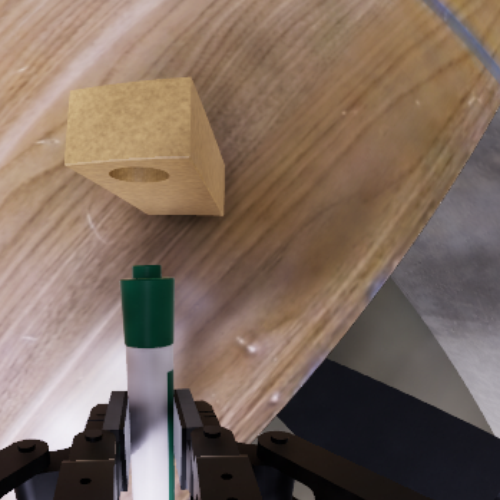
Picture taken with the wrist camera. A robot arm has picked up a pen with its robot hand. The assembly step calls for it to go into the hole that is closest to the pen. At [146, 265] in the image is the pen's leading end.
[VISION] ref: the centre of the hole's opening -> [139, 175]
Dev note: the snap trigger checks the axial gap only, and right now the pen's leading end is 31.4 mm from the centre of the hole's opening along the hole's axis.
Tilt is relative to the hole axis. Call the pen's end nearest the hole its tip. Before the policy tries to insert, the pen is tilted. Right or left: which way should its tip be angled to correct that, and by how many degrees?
Right, 4 degrees

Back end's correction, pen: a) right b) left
b
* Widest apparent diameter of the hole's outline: 61 px
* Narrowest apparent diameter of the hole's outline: 16 px
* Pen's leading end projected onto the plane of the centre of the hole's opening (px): [150, 175]
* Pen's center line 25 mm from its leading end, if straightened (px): [143, 338]
